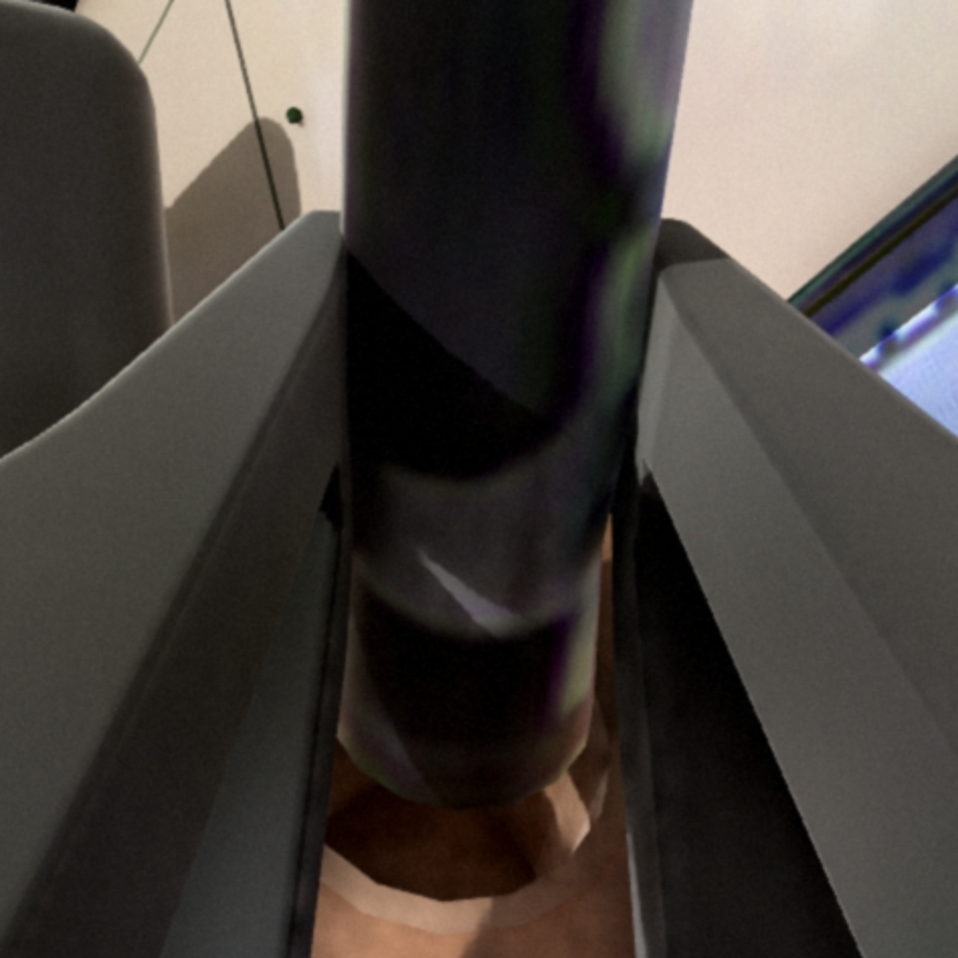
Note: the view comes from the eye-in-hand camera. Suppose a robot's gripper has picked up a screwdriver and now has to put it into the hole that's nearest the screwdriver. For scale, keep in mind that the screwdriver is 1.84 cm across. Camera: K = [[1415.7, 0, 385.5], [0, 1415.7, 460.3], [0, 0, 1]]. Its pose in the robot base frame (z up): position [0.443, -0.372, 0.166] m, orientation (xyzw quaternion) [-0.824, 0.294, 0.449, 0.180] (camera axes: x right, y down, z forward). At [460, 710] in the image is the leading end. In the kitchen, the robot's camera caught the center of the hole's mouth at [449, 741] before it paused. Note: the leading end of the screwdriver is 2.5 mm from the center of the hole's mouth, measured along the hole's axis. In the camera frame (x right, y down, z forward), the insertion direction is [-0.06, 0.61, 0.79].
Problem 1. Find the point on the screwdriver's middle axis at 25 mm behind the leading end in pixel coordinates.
[480, 450]

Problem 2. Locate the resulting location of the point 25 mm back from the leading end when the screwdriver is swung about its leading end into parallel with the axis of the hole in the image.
[502, 506]

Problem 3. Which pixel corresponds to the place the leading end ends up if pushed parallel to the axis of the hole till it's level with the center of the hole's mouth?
[456, 726]

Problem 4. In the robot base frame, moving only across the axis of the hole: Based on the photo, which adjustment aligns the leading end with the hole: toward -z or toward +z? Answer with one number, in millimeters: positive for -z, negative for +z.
-1

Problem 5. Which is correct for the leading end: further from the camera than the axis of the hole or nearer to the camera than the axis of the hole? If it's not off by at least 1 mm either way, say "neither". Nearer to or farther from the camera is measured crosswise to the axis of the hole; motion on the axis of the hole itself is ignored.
further

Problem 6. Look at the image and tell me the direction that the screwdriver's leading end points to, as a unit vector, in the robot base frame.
[-0.91, -0.18, -0.37]

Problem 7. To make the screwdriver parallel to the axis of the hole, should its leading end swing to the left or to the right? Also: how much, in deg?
4 degrees left

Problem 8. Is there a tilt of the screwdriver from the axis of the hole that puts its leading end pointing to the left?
no

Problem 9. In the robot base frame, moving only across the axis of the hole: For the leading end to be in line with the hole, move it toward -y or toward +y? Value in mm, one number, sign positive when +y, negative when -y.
-1

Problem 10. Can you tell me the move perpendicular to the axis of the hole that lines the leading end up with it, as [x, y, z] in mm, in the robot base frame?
[-0.4, -1.0, 0.9]

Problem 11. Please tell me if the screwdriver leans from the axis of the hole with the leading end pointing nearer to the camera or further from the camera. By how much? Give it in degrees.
9 degrees nearer

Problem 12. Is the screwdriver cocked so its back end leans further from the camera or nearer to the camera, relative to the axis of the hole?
further
